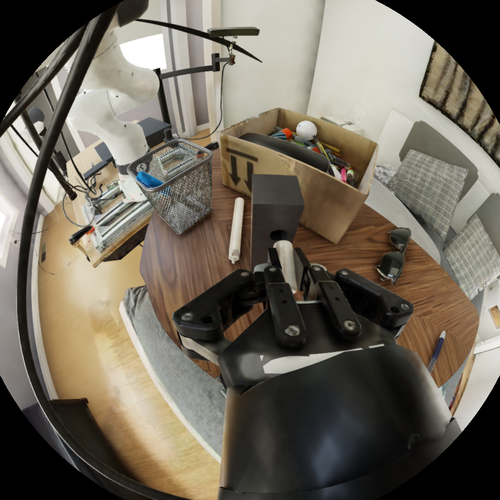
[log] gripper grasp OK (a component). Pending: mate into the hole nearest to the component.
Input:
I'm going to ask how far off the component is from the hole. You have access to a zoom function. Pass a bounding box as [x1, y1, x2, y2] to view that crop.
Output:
[240, 220, 340, 320]
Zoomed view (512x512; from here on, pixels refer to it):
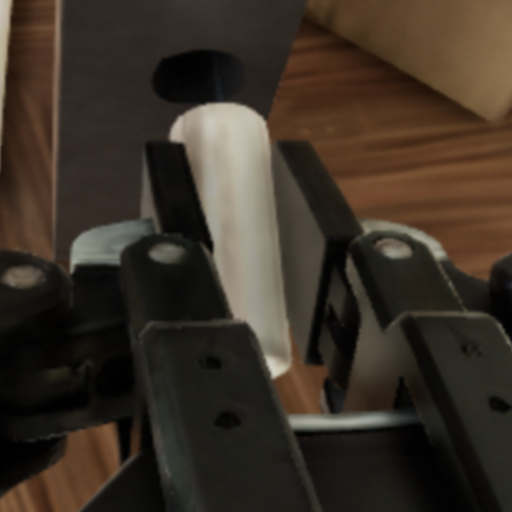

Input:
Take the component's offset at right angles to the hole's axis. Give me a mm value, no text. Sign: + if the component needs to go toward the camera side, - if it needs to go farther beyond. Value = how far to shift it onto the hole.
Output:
-4.1

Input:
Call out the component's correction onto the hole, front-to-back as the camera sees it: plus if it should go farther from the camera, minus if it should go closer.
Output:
+4.1 mm

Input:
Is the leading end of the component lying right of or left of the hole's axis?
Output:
Right

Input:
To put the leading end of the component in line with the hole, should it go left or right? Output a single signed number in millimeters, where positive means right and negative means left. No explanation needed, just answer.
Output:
-2.4
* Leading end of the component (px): (216, 126)
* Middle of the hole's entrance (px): (198, 78)
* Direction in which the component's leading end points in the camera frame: [0.00, -0.86, 0.51]
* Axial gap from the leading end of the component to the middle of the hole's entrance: 13.8 mm
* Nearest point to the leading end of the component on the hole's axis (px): (204, 139)
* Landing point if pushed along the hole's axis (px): (209, 64)
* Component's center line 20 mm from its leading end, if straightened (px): (226, 225)
